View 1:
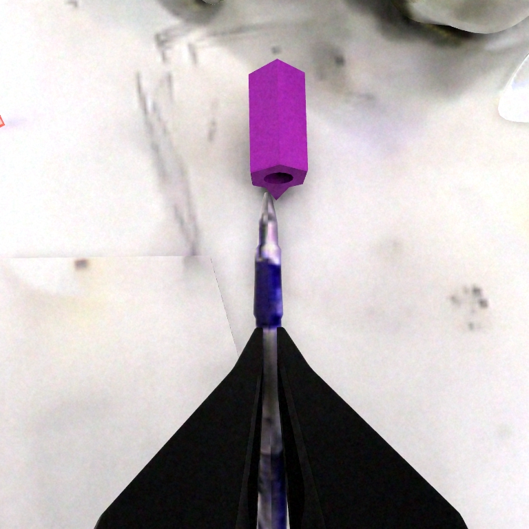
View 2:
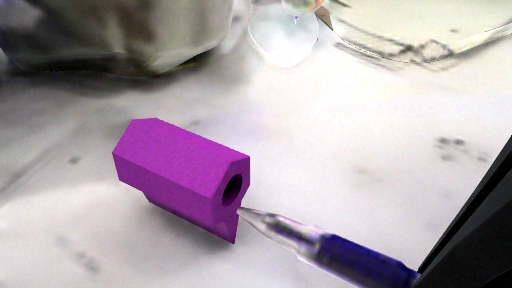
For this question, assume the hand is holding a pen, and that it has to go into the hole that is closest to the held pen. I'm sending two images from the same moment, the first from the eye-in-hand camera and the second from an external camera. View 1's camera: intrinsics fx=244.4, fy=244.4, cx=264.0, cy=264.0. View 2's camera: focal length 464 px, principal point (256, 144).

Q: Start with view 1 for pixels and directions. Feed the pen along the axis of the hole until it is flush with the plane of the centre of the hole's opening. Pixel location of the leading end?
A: (267, 180)
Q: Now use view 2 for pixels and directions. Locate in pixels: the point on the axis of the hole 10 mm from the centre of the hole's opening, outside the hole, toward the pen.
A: (256, 201)
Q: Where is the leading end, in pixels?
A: (238, 210)
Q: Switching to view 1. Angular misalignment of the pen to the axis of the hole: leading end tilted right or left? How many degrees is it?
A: right, 1°
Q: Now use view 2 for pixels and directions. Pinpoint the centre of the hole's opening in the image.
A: (232, 191)
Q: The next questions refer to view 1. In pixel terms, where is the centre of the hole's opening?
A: (278, 178)
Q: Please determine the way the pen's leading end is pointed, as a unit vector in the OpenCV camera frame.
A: [-0.01, -1.00, 0.08]
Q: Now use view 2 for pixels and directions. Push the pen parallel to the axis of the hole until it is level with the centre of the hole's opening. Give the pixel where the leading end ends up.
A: (224, 203)
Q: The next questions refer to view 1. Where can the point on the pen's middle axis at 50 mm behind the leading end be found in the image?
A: (268, 303)
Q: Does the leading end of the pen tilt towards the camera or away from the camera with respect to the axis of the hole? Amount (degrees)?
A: away, 1°
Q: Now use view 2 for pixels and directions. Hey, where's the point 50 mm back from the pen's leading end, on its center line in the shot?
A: (378, 274)
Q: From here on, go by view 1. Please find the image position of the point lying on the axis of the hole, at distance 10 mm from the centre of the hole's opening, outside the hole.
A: (278, 200)
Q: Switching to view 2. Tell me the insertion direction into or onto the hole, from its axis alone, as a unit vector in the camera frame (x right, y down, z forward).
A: [-0.86, -0.34, 0.39]
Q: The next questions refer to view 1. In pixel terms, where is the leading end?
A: (267, 193)
